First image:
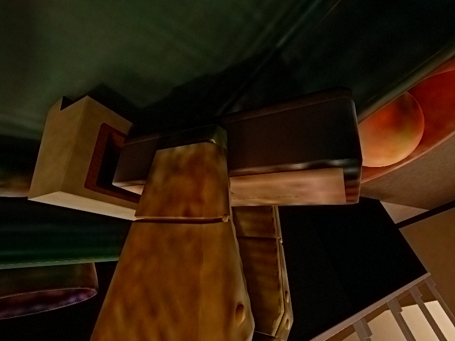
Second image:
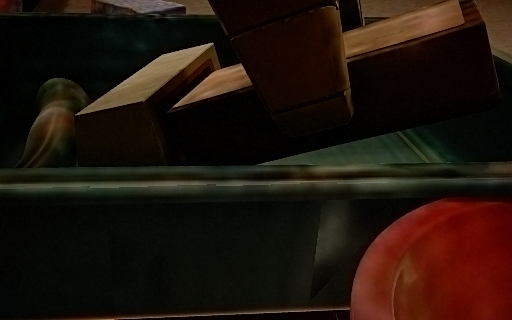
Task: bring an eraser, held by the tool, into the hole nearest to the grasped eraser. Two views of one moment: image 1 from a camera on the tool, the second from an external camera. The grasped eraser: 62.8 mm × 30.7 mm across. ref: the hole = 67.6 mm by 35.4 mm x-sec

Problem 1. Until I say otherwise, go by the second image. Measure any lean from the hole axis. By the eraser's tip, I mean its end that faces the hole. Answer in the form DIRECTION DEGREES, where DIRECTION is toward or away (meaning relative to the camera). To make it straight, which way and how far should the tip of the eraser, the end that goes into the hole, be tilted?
toward 3.4

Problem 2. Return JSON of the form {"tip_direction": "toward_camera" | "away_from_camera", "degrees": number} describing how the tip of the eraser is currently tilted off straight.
{"tip_direction": "away_from_camera", "degrees": 3.4}

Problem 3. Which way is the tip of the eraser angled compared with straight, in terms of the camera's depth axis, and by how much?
Away from the camera, 3.4°

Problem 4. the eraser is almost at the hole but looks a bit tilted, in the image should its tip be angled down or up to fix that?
its tip should be angled up.

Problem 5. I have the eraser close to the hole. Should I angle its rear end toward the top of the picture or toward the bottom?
Bottom

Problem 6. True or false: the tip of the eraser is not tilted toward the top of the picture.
True

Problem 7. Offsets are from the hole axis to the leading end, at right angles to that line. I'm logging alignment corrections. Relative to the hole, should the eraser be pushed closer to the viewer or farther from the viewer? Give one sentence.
It should be pushed farther from the viewer.
